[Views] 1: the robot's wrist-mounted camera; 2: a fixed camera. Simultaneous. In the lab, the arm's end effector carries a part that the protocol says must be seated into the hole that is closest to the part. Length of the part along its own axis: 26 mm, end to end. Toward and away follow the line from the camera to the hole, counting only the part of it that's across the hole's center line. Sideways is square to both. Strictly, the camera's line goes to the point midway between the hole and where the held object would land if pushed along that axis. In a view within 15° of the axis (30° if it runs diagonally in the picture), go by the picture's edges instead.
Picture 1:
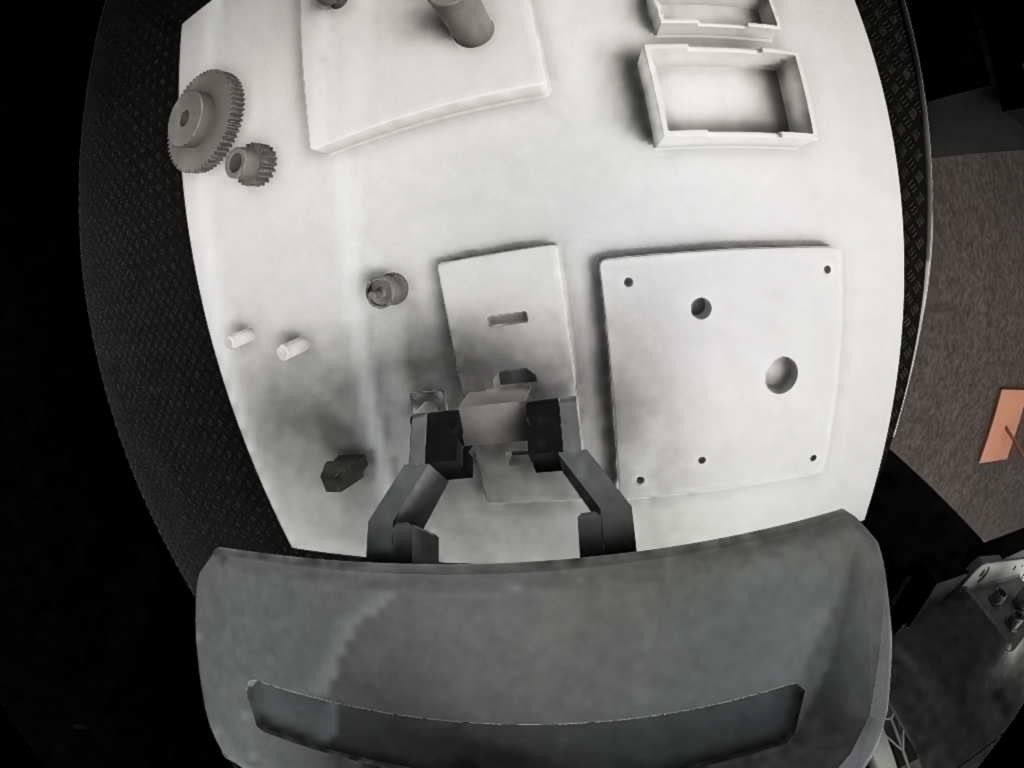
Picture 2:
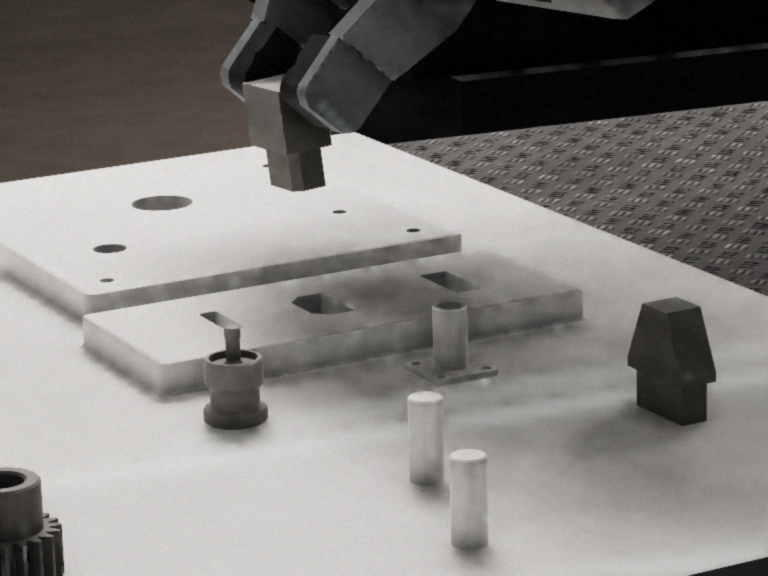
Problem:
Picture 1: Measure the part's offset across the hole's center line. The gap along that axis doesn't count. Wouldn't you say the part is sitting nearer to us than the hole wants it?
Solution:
Yes
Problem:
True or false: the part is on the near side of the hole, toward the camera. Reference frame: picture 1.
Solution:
True
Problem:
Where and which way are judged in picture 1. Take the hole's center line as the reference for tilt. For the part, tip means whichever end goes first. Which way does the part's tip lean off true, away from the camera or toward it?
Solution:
Away
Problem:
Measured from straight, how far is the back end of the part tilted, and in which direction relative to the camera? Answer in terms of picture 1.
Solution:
6°, toward the camera
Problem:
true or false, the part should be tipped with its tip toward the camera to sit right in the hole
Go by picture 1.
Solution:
true
